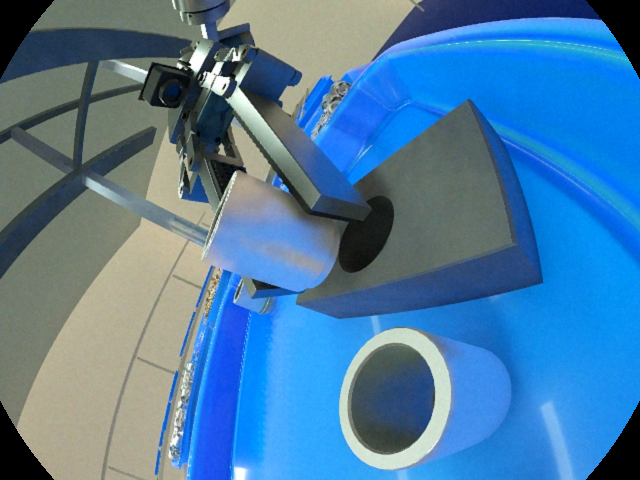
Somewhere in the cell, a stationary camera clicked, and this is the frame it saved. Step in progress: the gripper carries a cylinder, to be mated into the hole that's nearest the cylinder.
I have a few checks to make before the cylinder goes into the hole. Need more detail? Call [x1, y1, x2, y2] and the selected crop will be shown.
[190, 70, 480, 360]
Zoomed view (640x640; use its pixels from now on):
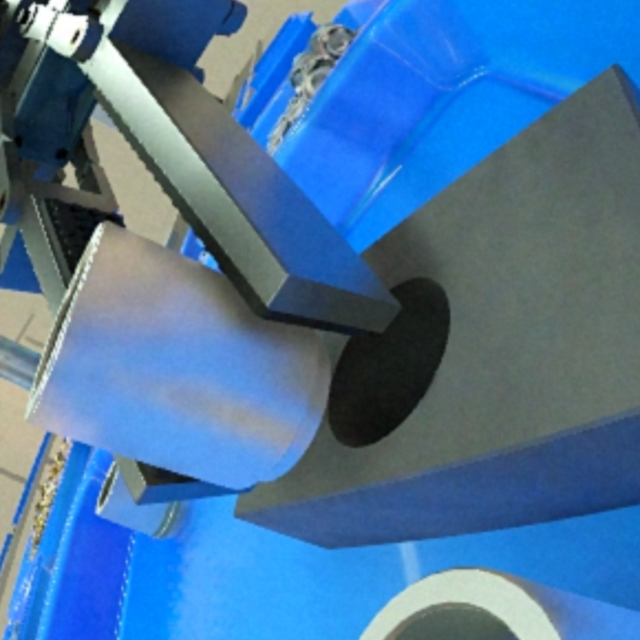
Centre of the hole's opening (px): x=383, y=359
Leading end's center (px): x=283, y=405
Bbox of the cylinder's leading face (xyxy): [243, 332, 332, 482]
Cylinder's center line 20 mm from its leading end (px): x=145, y=352
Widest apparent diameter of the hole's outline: 187 px
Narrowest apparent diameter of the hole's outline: 94 px
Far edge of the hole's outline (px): x=344, y=346
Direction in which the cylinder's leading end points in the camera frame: [0.82, 0.34, 0.46]
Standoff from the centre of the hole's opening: 12 mm
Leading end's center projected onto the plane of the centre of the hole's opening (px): x=351, y=437
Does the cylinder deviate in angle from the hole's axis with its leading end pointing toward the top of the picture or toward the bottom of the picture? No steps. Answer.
Up
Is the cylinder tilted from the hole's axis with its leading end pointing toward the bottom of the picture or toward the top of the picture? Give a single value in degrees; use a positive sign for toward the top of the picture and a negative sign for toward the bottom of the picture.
3
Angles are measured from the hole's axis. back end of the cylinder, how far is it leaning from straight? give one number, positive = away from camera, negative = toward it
-6°
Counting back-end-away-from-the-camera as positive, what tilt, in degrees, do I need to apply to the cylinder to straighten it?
6 degrees
